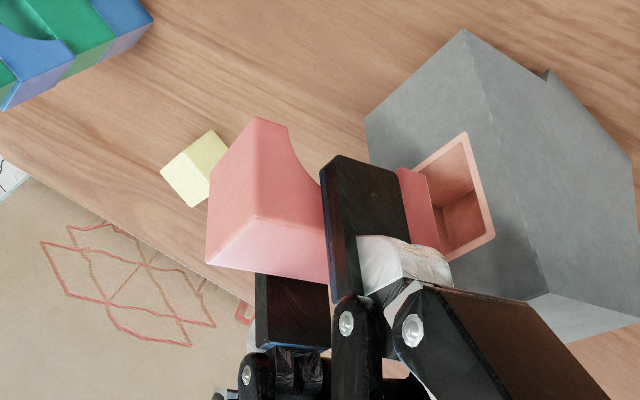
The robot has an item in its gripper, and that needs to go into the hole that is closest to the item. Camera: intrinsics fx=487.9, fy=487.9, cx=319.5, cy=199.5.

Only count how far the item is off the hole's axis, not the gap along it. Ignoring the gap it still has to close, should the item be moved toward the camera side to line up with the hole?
Yes
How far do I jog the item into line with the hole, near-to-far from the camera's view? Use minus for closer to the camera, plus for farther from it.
-8 mm
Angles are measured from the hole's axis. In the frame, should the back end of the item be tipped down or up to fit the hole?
up
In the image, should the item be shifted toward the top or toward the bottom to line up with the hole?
Toward the top
